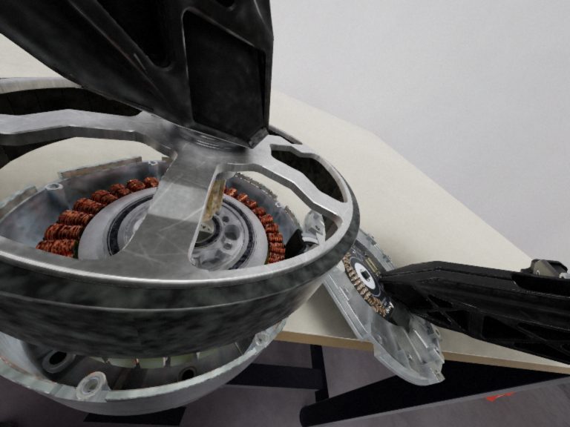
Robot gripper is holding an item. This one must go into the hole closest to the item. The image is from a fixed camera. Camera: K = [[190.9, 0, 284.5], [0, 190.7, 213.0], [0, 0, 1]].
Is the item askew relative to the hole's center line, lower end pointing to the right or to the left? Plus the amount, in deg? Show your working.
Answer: Lower end at (202, 215)
20 mm back along its center line: (209, 162)
If it were straight, that would be at (210, 163)
The difference has a component of 1.4 px to the left
At about 3.9 px/mm, that's 1.4 / 3.9 = 0.4 mm
Its tail end leans asin(0.4 / 20) = 1° that way, so its lower end points to the right
Final answer: Right, 1°
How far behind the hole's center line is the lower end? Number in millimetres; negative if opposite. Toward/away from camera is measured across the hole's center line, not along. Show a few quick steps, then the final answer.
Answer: Lower end at (202, 215), hole at (192, 226)
Gap along the axis ≈ 9.5 mm
Pushed straight in, it lands at (200, 234)
Its miss has a component of 7.4 px toward the viewer
Scale that way ≈ 1.98 px/mm
Offset = 7.4 / 1.98 = 3.7 mm
Final answer: -3.7
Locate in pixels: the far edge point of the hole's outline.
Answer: (194, 212)
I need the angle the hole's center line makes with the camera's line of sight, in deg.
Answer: 44°
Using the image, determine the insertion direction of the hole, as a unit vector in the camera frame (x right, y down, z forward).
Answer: [-0.35, 0.73, 0.58]
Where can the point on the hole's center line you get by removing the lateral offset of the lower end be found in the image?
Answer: (194, 207)
